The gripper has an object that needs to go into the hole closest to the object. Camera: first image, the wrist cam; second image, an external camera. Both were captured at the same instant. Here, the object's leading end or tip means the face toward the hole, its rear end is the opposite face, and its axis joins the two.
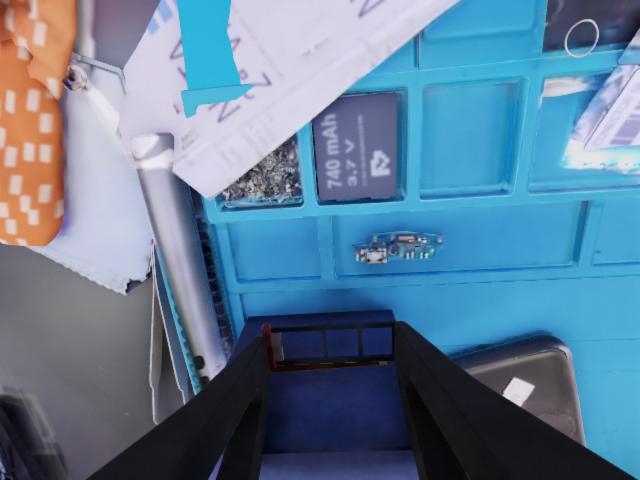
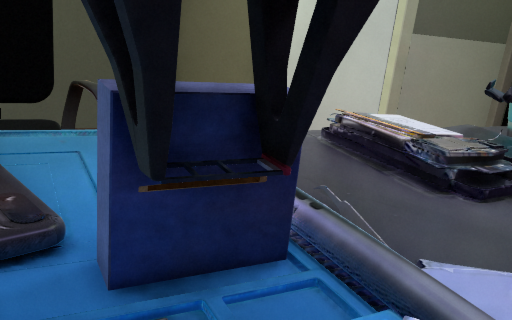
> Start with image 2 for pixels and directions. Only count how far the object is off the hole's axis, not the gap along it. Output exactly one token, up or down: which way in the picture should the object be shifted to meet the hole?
down
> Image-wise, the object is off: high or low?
High
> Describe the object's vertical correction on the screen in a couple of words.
Move it down
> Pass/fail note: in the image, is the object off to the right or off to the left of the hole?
Off to the left
